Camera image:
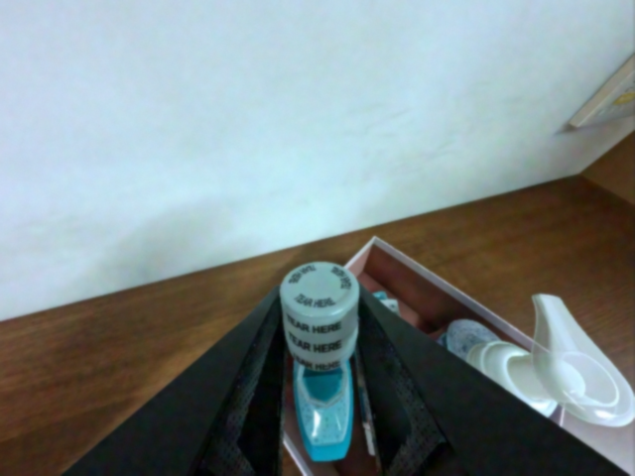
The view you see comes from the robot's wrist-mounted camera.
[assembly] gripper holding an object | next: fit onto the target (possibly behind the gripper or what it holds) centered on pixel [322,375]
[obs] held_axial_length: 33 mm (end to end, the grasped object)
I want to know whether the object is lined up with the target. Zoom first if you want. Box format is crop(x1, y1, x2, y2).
crop(220, 230, 450, 460)
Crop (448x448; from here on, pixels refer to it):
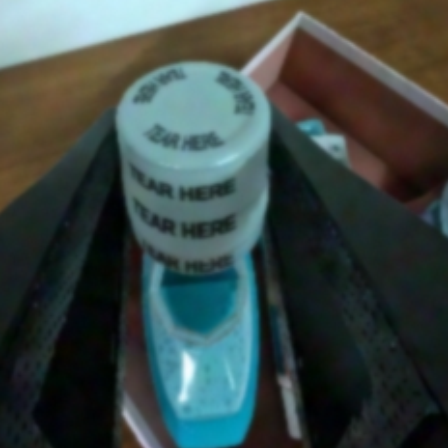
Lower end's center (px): [197, 207]
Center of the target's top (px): [199, 282]
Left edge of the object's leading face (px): [132, 208]
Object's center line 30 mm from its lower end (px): [193, 112]
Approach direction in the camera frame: [0.02, 0.58, 0.81]
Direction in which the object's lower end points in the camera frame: [0.04, 0.88, 0.47]
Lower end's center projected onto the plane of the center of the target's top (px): [197, 221]
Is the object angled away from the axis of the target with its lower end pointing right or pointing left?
Right
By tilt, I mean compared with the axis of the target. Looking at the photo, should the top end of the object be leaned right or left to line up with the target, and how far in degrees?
Right, 2°
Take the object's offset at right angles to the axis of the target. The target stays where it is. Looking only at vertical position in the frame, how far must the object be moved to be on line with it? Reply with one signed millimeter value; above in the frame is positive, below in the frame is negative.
-15 mm
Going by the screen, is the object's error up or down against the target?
The error is up on the screen.
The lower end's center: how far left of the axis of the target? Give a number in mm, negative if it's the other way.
0
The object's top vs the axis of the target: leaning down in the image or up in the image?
Up
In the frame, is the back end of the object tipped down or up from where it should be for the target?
up
